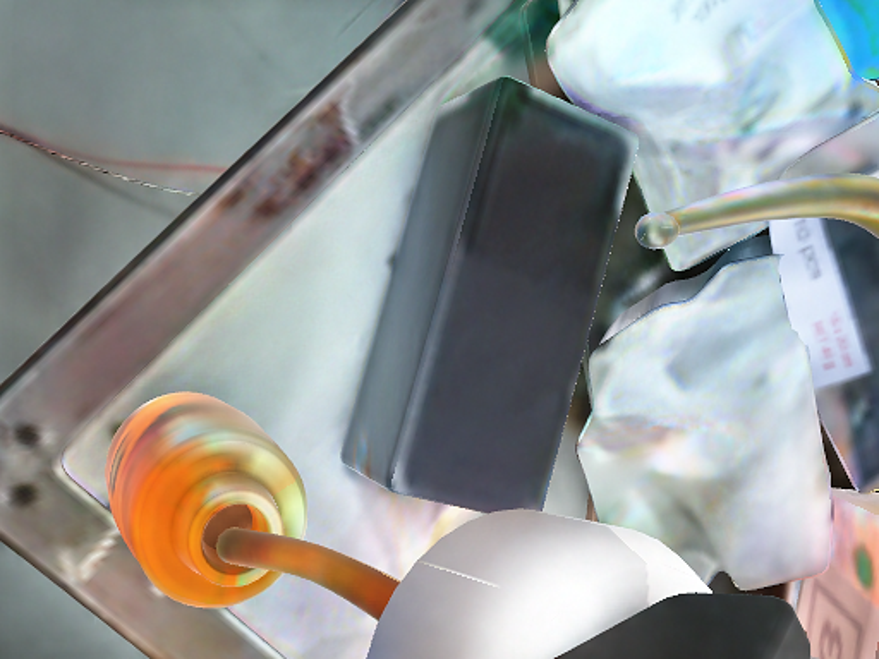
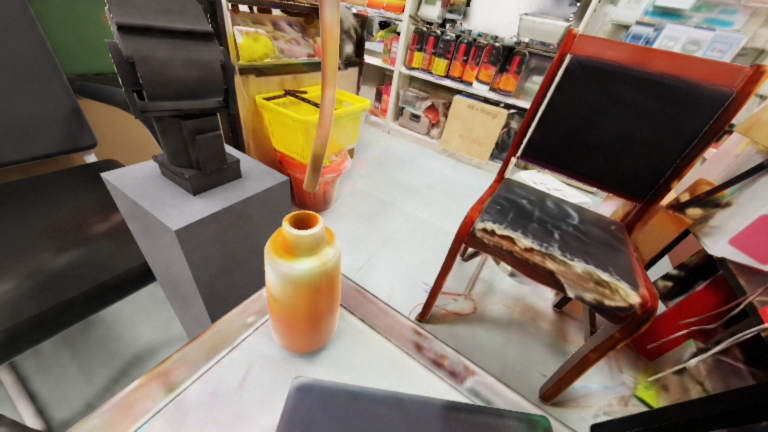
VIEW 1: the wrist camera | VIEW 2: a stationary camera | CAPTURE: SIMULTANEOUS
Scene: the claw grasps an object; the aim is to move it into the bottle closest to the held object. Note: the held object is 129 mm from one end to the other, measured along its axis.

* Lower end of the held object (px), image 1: [232, 544]
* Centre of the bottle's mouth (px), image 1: [237, 538]
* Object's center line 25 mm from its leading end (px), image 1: [282, 565]
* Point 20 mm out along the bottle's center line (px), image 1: [255, 563]
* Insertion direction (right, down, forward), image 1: [-0.38, -0.02, 0.92]
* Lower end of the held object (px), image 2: [310, 188]
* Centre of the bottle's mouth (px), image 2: [303, 221]
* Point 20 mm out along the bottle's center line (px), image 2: [302, 188]
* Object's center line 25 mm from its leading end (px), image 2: [314, 146]
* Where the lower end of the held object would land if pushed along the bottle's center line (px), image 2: [310, 216]
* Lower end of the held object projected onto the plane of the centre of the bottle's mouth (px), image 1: [217, 524]

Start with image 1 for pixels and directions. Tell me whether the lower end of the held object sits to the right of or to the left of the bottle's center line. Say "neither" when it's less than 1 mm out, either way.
Left

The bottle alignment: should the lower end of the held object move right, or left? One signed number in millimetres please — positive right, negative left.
+4.0

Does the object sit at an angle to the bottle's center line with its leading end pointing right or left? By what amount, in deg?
10.1° left

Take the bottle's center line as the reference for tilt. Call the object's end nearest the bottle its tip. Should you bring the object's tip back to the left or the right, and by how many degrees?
The right, 10.1°

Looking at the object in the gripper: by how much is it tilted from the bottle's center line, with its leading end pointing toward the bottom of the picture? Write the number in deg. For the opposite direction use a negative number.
+4.2

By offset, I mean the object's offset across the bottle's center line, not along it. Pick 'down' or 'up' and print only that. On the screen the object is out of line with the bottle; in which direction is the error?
up

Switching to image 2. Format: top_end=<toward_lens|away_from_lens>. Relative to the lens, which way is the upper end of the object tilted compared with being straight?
top_end=toward_lens

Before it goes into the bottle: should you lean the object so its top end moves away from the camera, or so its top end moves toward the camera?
away

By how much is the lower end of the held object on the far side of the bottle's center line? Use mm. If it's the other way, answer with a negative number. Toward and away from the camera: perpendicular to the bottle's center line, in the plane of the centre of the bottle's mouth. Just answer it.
+3.9

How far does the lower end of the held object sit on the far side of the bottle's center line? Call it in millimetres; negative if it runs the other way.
+3.9
